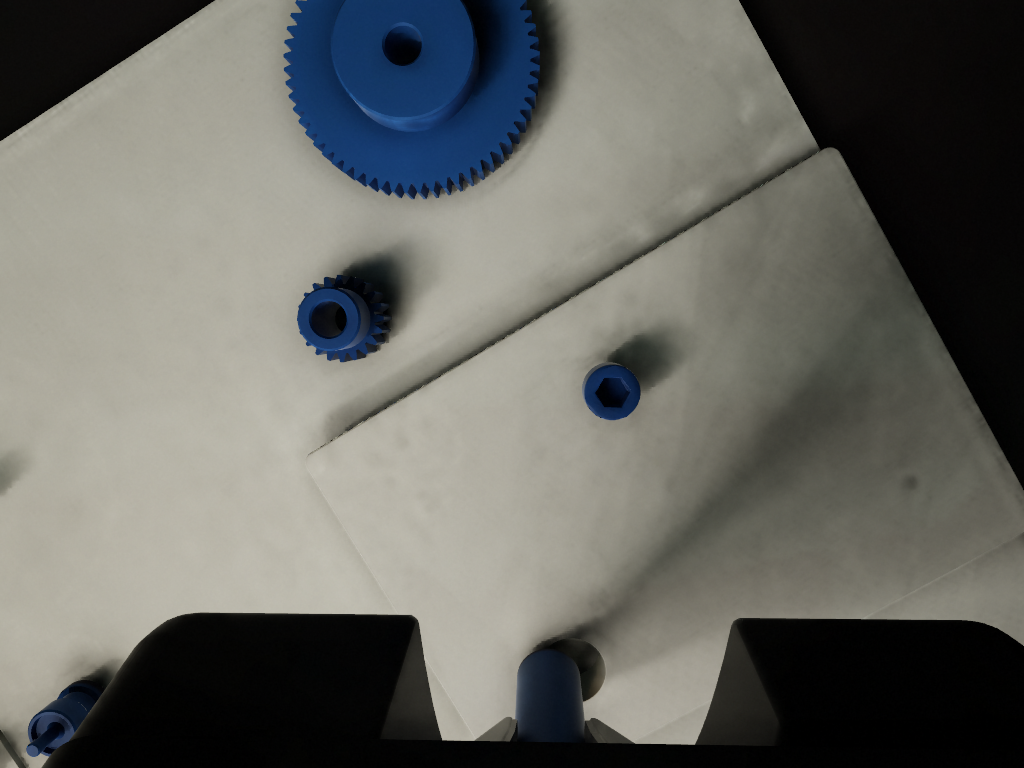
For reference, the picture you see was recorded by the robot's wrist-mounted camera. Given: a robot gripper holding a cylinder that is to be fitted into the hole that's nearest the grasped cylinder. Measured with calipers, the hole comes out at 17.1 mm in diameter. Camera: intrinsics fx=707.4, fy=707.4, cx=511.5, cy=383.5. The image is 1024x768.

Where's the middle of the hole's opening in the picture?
(571, 671)

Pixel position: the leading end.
(548, 676)

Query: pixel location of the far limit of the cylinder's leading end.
(550, 705)

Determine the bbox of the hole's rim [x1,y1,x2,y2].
[537, 638, 605, 703]

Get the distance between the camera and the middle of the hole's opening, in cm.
19.5 cm

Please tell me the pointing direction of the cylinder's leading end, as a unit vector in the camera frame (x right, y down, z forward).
[0.04, -0.16, 0.99]

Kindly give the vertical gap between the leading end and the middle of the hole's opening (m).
0.0024

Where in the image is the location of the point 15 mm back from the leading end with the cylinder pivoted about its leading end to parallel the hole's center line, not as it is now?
(549, 709)

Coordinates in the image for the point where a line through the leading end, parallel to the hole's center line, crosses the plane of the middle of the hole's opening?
(548, 671)

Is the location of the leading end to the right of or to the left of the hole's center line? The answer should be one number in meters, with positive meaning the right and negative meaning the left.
-0.0059

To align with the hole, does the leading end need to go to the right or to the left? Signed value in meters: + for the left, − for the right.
-0.0059

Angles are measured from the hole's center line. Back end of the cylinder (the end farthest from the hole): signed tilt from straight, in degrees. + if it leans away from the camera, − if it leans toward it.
3.9°

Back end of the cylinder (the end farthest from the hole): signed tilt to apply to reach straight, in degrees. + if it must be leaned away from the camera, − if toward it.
-3.9°

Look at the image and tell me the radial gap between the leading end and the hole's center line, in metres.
0.0059
